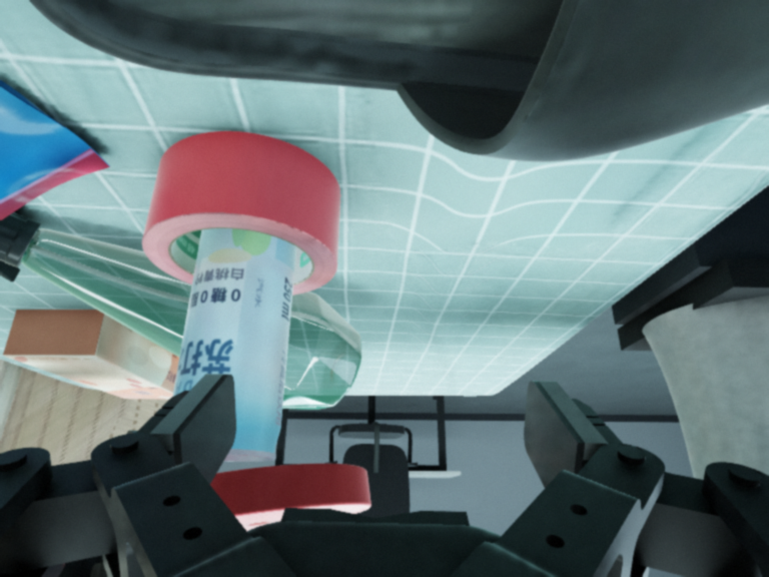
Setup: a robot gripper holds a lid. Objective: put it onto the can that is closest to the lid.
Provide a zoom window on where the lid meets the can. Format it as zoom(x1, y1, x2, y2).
zoom(110, 207, 480, 577)
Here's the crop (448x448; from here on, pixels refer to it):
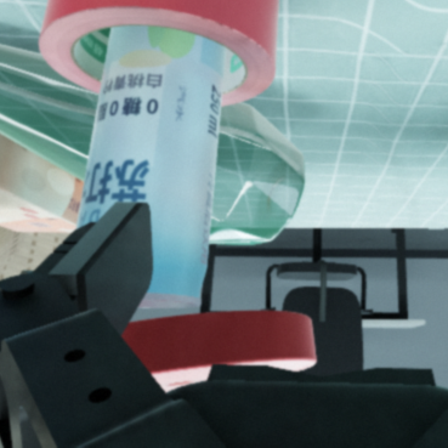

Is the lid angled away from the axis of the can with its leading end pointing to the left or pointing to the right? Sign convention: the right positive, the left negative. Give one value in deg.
-7

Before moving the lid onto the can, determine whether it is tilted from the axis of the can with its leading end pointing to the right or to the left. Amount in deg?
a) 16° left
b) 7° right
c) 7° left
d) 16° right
c

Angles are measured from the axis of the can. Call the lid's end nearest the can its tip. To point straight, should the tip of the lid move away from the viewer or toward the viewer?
toward

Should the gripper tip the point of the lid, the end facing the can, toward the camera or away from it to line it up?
Toward the camera

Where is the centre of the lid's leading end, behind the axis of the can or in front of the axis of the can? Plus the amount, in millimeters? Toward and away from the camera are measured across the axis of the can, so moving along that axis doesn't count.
Can't tell exactly from this view: probably between 35.0 mm in front and 7.0 mm in front. I'd look again from closer, or from another side.
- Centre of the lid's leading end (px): (178, 339)
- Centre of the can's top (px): (135, 304)
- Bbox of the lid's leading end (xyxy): [30, 309, 311, 362]
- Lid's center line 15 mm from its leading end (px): (179, 384)
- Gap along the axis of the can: 12.5 mm
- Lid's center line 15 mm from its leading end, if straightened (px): (174, 385)
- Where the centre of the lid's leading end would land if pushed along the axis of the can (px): (182, 302)
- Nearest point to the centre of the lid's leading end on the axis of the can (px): (131, 339)
